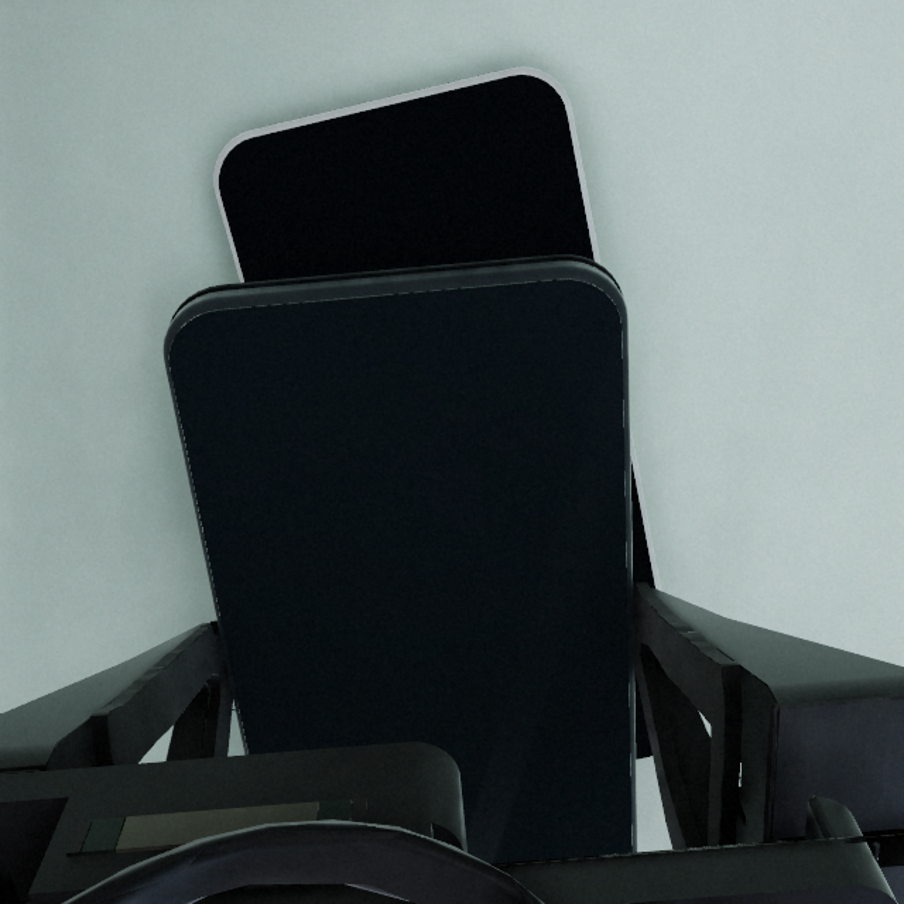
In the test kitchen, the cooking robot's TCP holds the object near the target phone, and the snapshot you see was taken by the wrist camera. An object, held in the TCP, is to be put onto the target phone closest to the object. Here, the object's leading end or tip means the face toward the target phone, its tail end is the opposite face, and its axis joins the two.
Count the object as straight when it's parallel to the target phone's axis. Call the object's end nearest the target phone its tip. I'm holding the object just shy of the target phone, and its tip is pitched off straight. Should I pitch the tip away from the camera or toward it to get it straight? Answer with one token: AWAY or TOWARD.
AWAY

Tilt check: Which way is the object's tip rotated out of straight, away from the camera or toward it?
The tip is rotated 7.7° toward the camera.

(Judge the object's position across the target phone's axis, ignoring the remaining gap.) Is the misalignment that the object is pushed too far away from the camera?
Yes

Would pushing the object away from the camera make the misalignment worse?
Yes

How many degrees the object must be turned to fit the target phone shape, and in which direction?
7.8° counterclockwise

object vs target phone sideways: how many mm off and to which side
8.3 mm, left

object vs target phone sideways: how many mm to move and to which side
8.3 mm, right
